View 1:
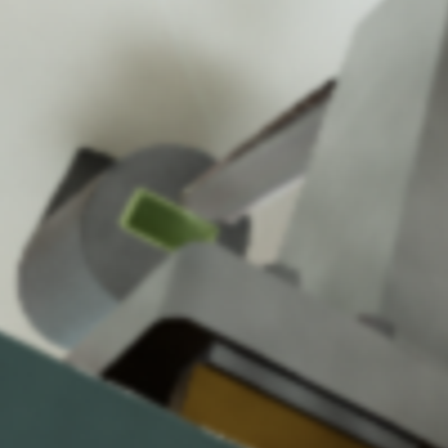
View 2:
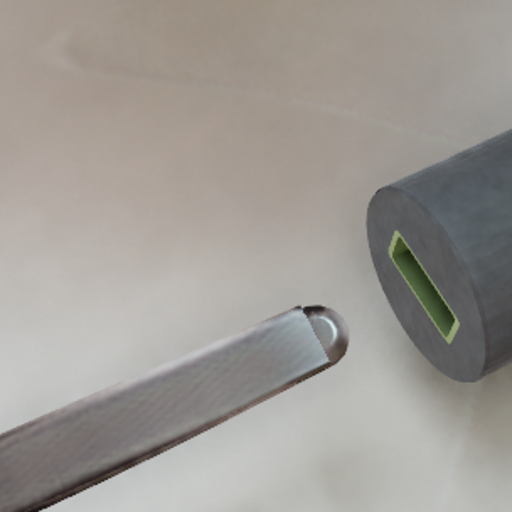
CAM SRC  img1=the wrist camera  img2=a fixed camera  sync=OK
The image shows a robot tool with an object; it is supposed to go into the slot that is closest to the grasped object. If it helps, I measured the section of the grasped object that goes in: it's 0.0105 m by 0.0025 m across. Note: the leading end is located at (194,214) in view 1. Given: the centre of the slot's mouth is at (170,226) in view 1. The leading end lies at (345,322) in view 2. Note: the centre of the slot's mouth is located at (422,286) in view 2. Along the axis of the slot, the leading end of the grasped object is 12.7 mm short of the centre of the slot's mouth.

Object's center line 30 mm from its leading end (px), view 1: (282,153)
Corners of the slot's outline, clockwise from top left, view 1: (142,191), (214,227), (198,262), (123,226)
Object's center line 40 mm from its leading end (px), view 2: (74,451)
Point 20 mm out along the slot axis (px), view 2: (299,347)
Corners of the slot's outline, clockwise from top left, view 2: (399,234), (456,319), (446,339), (391,256)
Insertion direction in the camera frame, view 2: [0.86, -0.40, 0.31]
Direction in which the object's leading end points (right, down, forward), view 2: [0.90, -0.41, 0.17]
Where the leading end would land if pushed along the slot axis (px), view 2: (422,284)
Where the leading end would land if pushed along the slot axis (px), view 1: (169,230)

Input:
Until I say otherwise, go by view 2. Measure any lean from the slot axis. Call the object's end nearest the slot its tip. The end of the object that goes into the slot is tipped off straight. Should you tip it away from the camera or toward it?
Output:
away

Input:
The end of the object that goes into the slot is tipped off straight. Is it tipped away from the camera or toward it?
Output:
toward

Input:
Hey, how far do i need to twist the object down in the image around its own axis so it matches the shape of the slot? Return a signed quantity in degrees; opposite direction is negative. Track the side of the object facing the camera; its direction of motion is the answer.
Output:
0

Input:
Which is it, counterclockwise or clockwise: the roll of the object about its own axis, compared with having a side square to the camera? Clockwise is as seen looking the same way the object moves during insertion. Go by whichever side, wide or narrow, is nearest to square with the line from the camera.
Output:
Counterclockwise
